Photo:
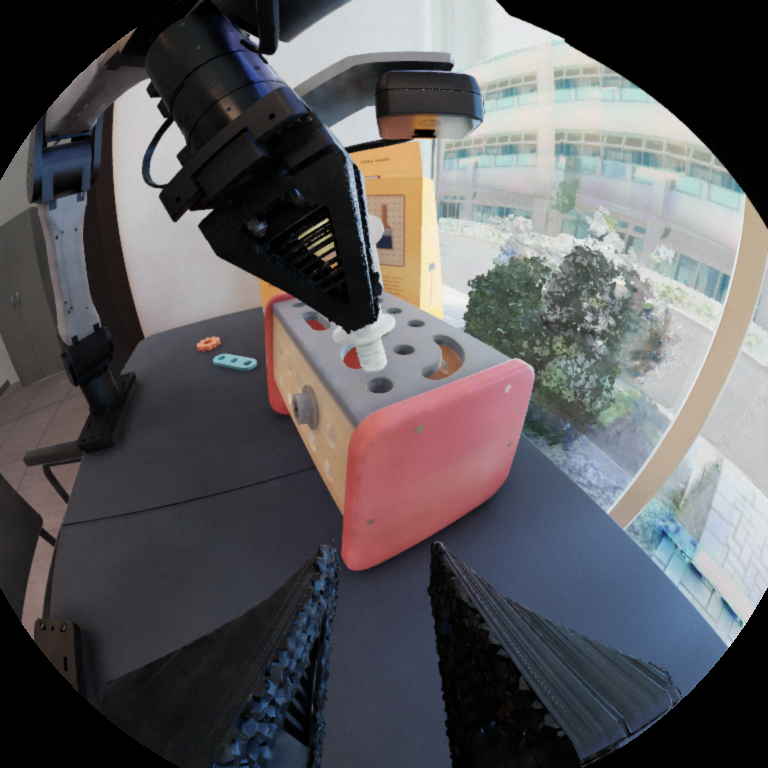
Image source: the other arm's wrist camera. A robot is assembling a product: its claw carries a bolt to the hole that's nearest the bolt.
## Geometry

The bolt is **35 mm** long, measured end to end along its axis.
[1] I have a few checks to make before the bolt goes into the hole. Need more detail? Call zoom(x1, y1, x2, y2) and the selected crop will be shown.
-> zoom(330, 300, 430, 400)
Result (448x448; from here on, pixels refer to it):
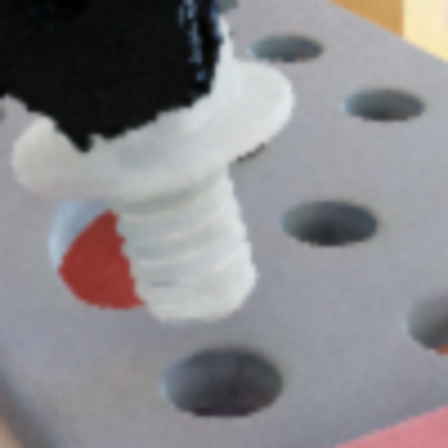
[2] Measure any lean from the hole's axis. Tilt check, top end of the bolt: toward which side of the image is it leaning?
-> Left
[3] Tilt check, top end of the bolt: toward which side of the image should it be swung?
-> Right
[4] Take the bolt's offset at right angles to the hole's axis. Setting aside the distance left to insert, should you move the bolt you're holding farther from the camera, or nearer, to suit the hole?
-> Nearer
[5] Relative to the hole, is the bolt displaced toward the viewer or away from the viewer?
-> Away from the viewer
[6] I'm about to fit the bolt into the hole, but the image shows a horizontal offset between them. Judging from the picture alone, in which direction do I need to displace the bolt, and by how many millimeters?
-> Right, 2.4 mm.
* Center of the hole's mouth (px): (222, 381)
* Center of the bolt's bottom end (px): (204, 301)
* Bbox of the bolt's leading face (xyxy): [151, 274, 256, 330]
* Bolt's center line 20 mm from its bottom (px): (163, 158)
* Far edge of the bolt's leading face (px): (204, 276)
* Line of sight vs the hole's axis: 56°
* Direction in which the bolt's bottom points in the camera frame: [0.23, 0.83, 0.51]
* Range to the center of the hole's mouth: 17.2 cm
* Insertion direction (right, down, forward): [-0.01, 0.83, 0.56]
